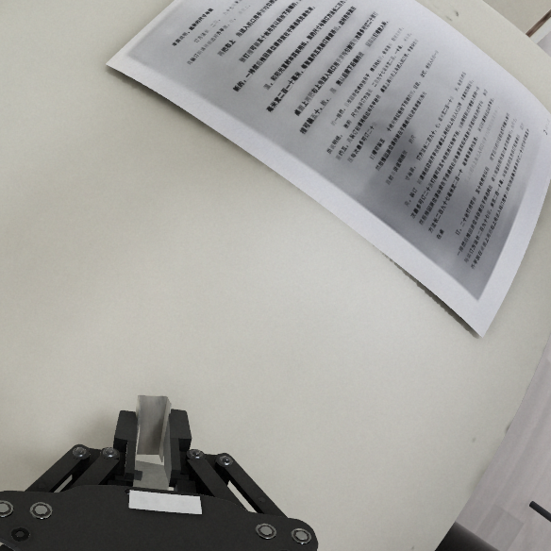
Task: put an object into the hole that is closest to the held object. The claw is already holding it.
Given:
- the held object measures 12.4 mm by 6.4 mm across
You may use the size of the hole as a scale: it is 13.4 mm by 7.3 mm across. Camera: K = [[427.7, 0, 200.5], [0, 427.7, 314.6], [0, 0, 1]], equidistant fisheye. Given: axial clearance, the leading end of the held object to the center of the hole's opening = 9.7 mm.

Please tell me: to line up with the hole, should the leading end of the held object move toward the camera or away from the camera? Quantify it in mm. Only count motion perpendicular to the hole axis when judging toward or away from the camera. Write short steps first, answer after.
Leading end at [146, 458], hole at [126, 473]
Gap along the axis ≈ 9.7 mm
Pushed straight in, it lands at [144, 477]
Its miss has a component of 1.6 px toward the camera
Scale that way ≈ 1.34 px/mm
Offset = 1.6 / 1.34 = 1.2 mm
Final answer: Away, 1.2 mm
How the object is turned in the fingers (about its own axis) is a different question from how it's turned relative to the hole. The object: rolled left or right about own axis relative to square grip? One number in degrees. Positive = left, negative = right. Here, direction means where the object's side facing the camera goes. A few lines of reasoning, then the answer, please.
Across its leading end, its midline runs from [131, 458] to [161, 458]
Square in the fingers, that would run from [131, 456] to [161, 459]
So it's rolled about 11° right
Final answer: -11
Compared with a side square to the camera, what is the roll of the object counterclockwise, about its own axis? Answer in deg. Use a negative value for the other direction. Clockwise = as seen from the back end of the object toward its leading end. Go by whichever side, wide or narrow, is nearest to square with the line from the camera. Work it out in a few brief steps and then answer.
Across its leading end, its midline runs from [131, 458] to [161, 458]
Square to the camera, that would run from [131, 456] to [161, 460]
So it's rolled about 14° counterclockwise
Final answer: 14
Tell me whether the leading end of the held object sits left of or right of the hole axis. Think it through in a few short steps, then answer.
Leading end at [146, 458], hole at [126, 473]
Gap along the axis ≈ 9.7 mm
Pushed straight in, it lands at [144, 477]
Its miss has a component of 17.6 px right
Scale that way ≈ 2.36 px/mm
Offset = 17.6 / 2.36 = 7.5 mm
Final answer: Right
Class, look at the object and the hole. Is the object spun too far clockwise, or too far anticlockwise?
anticlockwise
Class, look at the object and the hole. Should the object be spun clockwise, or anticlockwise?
clockwise
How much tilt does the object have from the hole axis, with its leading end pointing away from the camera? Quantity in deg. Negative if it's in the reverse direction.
1
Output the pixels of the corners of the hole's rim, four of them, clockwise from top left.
[113, 465], [143, 471], [140, 480], [109, 474]
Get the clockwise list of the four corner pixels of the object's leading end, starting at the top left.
[130, 453], [159, 454], [162, 462], [132, 462]
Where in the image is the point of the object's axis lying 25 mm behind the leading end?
[153, 405]
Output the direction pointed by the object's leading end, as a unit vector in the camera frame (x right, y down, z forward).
[-0.16, 0.96, 0.23]
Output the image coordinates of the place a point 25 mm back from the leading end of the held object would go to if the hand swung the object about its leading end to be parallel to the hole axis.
[153, 404]
